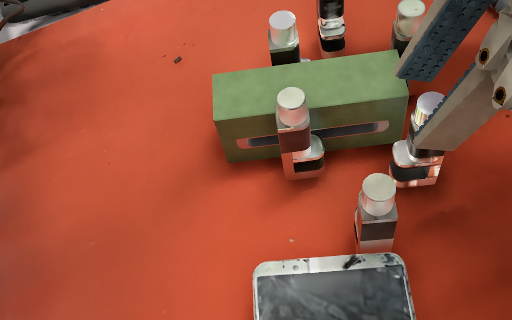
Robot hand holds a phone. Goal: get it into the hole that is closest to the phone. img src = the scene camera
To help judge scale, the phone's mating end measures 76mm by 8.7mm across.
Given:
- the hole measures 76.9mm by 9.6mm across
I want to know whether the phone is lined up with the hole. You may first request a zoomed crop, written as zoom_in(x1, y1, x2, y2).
zoom_in(180, 10, 490, 320)
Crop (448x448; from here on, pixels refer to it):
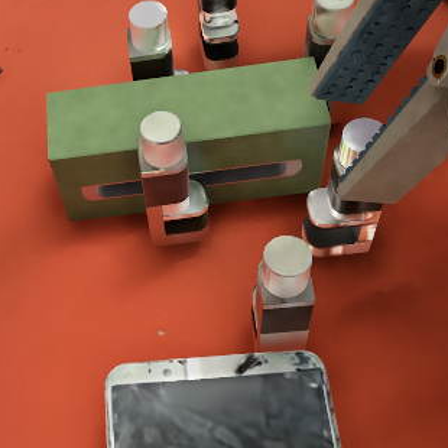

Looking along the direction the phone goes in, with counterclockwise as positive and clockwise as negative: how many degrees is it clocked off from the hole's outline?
-2°

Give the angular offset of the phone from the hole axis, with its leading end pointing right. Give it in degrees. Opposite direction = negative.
2

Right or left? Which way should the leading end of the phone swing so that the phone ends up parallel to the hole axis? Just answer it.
left

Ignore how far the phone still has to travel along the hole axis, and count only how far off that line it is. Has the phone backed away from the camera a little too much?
No

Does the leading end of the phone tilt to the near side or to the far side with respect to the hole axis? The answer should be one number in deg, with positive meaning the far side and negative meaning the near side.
0

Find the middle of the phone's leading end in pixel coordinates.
(212, 359)

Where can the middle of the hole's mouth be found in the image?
(191, 180)

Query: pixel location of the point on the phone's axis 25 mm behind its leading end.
(220, 430)

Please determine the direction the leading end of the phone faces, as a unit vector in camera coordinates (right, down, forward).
[-0.04, -0.85, 0.53]

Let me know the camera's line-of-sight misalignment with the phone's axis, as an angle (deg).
69 degrees

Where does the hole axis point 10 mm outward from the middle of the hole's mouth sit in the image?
(194, 201)

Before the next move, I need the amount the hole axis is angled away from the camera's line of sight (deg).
56 degrees

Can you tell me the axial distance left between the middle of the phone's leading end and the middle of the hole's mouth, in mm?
77.9 mm

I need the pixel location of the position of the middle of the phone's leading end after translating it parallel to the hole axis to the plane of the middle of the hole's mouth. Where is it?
(187, 177)
